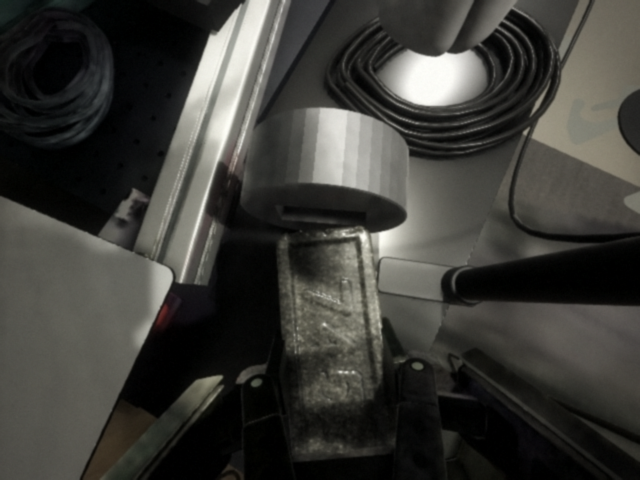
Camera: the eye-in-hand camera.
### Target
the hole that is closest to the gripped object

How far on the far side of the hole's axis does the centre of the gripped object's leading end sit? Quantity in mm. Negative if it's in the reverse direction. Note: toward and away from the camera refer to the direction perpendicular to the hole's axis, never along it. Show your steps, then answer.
Leading end at x=322, y=232, hole at x=322, y=216
Gap along the axis ≈ 8.9 mm
Pushed straight in, it lands at x=323, y=217
Its miss has a component of 1.0 px away from the camera
Scale that way ≈ 0.48 px/mm
Offset = 1.0 / 0.48 = 2.1 mm
Final answer: 2.1
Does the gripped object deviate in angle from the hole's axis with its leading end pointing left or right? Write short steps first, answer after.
Leading end at x=322, y=232
50 mm back along its center line: x=332, y=322
If it were straight, that would be at x=313, y=322
The difference has a component of 18.1 px right
At about 1.86 px/mm, that's 18.1 / 1.86 = 9.7 mm
Its back end leans asin(9.7 / 50) = 11° that way, so its leading end points left
Final answer: Left
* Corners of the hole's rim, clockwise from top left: x=272, y=204, x=372, y=212, x=365, y=226, x=281, y=219
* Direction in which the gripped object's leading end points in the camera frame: [-0.10, -0.97, 0.20]
